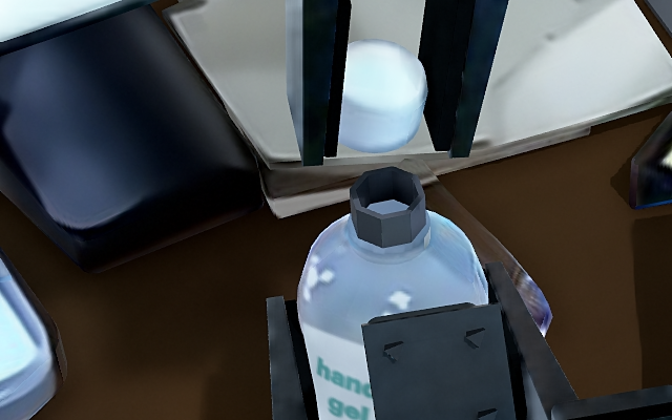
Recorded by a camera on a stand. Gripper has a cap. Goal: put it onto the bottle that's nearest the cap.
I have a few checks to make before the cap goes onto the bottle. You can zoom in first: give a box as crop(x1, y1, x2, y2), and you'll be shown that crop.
crop(220, 0, 490, 270)
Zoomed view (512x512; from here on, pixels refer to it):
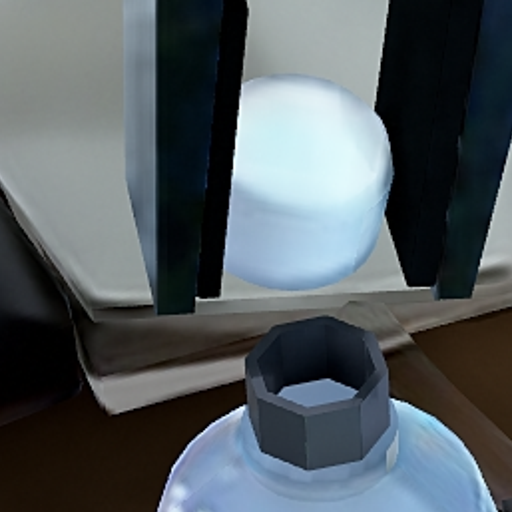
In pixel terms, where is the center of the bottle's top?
(315,364)
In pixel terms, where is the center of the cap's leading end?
(283,213)
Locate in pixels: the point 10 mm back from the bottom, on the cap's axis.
(295,156)
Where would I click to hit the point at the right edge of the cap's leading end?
(380,217)
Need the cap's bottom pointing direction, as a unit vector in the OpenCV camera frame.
[-0.11, 0.58, 0.80]
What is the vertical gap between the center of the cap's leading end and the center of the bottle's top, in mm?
27 mm
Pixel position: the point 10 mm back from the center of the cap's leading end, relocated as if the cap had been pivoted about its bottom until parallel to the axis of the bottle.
(279,145)
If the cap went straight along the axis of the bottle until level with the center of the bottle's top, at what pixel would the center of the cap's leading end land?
(295,382)
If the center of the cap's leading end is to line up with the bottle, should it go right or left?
right
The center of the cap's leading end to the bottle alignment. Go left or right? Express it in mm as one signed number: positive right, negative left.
3
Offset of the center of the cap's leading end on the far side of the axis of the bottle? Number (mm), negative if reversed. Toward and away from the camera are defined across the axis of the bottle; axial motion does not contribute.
-3
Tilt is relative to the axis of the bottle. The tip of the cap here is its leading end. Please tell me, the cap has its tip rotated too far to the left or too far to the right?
Too far to the left.
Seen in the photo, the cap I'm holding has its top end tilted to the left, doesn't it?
No
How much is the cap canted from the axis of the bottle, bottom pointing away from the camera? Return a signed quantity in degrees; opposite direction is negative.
10
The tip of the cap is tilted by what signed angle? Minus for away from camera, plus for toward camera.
-10°
